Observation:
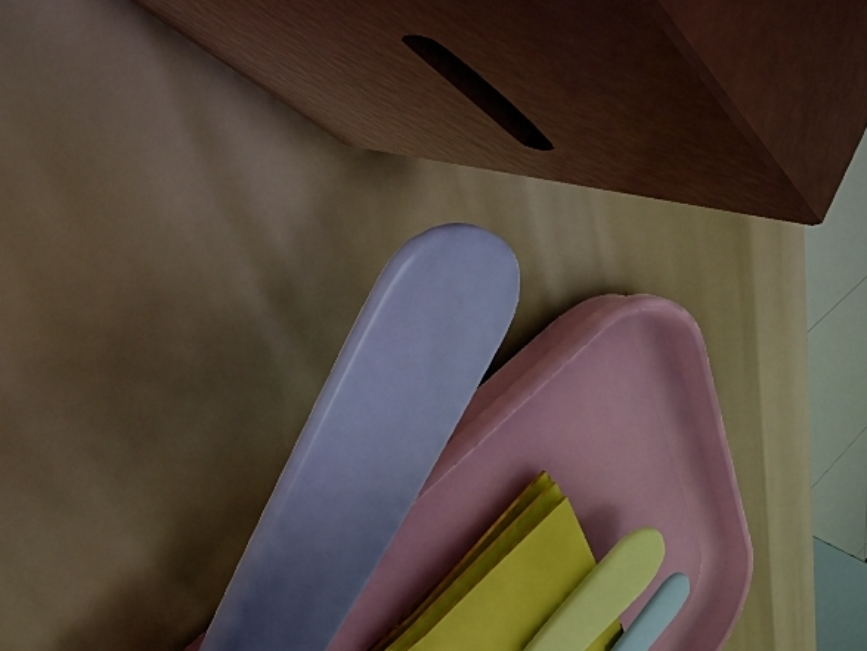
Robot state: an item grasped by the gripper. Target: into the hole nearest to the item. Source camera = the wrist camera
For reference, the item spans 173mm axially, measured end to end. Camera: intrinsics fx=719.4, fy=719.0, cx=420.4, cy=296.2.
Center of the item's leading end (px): [492, 233]
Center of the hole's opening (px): [486, 98]
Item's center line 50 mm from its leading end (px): [273, 624]
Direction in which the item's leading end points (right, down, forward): [0.49, -0.87, -0.02]
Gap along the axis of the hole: 13 mm
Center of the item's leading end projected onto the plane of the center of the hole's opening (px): [545, 126]
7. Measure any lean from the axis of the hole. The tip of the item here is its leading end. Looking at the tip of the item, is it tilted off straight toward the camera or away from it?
Toward
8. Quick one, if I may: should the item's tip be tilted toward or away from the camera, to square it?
Away
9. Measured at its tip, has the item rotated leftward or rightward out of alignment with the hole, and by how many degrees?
Rightward, 3°
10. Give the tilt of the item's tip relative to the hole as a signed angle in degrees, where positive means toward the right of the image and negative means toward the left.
+3°
